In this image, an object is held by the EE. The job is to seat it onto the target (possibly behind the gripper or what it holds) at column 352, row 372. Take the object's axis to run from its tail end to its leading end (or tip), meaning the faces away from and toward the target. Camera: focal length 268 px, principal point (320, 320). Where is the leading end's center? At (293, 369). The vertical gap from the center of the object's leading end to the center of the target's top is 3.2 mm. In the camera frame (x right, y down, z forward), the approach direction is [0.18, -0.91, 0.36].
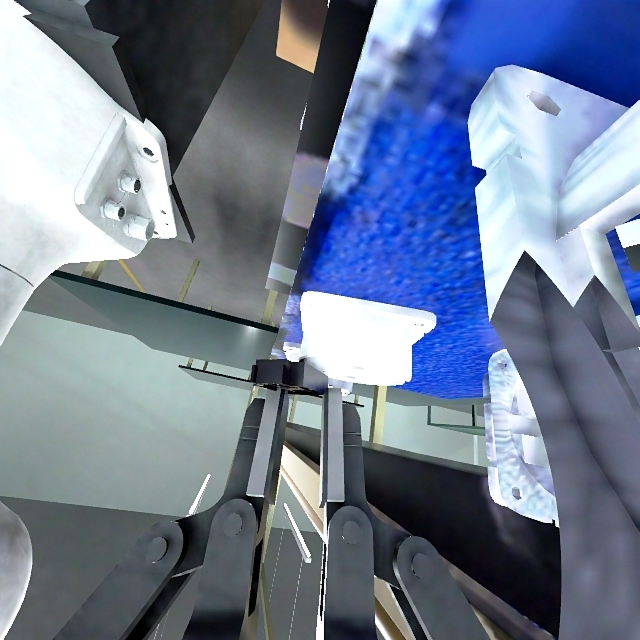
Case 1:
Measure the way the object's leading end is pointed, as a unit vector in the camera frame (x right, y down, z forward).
[0.05, -0.94, 0.35]
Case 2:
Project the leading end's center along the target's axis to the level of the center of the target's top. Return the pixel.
(295, 360)
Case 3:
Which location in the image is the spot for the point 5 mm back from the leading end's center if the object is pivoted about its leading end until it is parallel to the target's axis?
(290, 383)
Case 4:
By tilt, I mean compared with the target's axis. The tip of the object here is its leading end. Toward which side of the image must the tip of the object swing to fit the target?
Right
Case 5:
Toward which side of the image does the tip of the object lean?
Left
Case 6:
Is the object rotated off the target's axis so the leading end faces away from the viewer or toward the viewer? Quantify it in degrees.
1 degree toward
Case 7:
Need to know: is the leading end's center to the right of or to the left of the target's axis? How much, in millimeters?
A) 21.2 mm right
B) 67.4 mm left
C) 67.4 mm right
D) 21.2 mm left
D
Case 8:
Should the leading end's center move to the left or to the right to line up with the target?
right
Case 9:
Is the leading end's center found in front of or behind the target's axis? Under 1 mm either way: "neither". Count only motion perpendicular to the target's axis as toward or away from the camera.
in front
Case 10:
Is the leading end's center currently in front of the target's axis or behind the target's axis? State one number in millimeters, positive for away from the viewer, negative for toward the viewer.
-2.7
